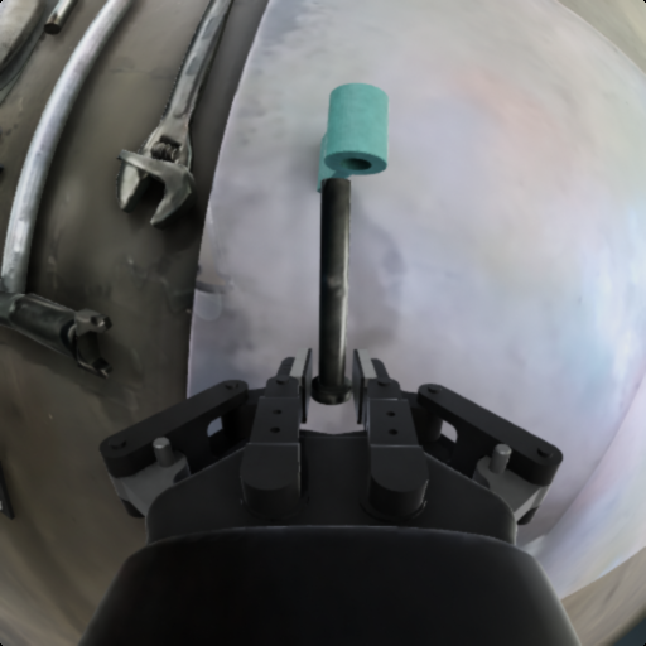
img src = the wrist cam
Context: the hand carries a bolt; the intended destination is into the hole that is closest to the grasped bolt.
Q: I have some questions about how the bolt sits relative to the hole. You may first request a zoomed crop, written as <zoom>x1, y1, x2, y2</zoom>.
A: <zoom>230, 120, 420, 310</zoom>
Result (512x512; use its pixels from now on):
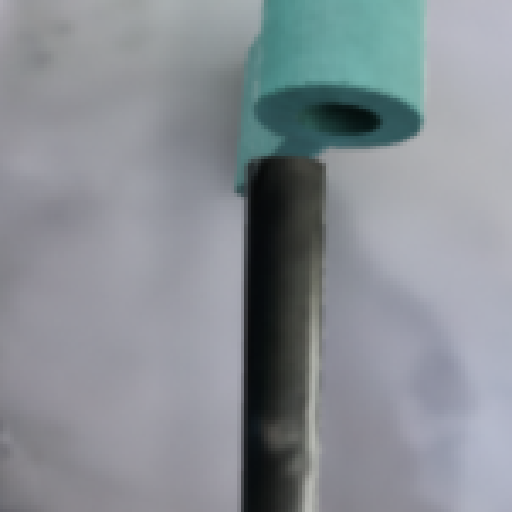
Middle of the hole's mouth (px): (338, 119)
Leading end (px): (285, 161)
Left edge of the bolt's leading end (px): (245, 161)
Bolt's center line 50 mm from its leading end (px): (280, 453)
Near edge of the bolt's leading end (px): (285, 155)
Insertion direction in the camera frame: [0.07, -0.99, -0.12]
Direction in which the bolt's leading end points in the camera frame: [0.01, -0.96, -0.29]
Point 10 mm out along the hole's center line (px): (335, 171)
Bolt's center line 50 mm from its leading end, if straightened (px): (263, 457)
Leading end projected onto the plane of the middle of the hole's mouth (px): (290, 103)
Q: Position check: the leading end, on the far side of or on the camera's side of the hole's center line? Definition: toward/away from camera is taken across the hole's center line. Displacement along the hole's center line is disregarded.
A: Camera's side
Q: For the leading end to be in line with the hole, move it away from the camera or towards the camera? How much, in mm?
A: Away, 5.7 mm
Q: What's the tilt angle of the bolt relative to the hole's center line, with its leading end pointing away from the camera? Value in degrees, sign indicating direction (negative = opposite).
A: -9.9
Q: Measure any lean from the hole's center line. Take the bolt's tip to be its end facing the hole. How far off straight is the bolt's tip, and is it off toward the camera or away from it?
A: 9.9°, toward the camera
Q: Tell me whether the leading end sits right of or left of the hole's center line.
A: Left
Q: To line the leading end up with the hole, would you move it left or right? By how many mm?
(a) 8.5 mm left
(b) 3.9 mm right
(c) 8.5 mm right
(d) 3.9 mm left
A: c
